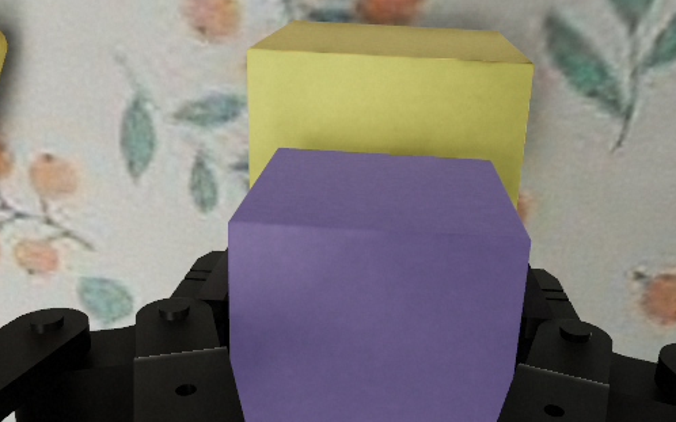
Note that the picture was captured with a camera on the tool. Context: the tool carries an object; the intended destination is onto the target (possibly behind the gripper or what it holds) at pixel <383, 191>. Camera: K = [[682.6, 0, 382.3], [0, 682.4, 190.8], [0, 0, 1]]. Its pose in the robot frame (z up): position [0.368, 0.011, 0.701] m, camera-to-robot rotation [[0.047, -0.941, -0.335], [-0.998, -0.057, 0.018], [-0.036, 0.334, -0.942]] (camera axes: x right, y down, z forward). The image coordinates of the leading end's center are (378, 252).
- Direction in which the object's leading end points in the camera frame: [0.02, -0.31, 0.95]
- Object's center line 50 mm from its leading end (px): (371, 364)
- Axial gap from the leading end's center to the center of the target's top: 14.2 mm
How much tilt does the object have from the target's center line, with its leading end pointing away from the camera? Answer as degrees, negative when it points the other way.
1.8
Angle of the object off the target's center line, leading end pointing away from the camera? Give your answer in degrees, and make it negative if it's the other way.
1.8
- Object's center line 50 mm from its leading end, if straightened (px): (366, 371)
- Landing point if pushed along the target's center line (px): (380, 229)
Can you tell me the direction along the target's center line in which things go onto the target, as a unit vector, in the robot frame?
[0.00, 0.00, -1.00]
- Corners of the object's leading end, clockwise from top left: (277, 146), (491, 159), (471, 348), (275, 337)
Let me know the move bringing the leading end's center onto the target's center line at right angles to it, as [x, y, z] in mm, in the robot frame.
[10.8, -0.1, 0.0]
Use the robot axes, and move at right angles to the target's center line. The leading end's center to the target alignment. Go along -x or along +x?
+x
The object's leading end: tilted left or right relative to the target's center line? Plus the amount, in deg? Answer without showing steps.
Left, 0.8°
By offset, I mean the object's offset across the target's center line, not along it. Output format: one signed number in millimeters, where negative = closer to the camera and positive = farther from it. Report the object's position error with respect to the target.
10.8
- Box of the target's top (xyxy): [245, 47, 535, 318]
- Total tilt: 2.0°
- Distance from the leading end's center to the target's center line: 10.8 mm
